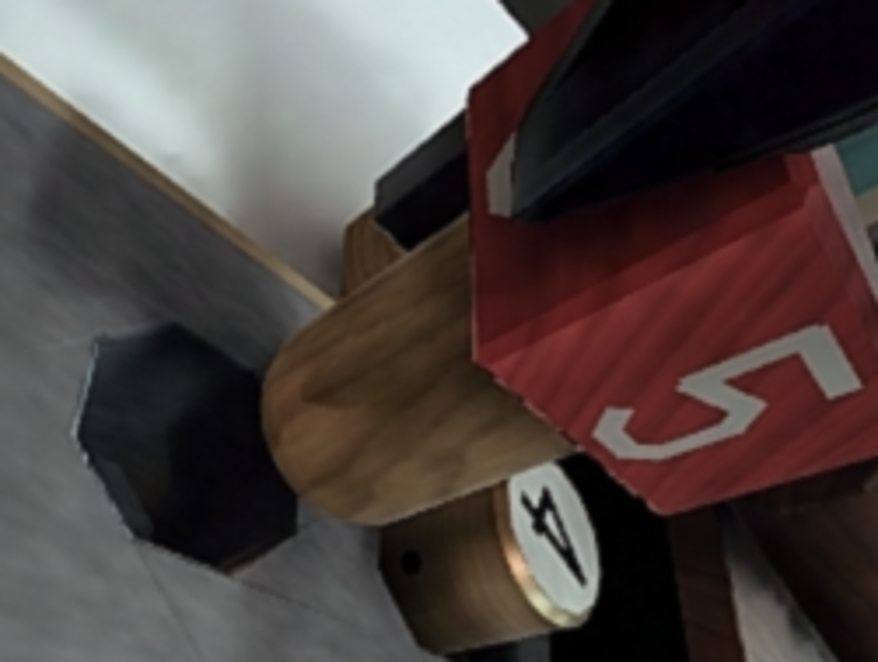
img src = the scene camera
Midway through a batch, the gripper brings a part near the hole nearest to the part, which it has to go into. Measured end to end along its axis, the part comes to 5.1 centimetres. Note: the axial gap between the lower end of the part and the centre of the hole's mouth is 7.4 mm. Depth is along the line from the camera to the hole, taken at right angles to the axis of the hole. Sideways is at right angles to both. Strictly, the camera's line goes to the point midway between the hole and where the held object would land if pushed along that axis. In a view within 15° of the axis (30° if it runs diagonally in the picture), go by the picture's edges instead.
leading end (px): (329, 436)
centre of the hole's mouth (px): (202, 441)
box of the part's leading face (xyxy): [255, 348, 391, 526]
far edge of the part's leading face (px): (374, 407)
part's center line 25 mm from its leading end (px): (513, 340)
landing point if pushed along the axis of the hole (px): (287, 458)
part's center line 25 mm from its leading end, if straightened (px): (512, 337)
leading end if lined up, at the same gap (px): (242, 415)
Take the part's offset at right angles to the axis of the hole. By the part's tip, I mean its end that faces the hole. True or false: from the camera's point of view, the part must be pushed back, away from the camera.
False
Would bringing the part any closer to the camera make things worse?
No
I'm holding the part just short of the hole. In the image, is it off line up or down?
down
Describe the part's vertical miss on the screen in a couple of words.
Too far down
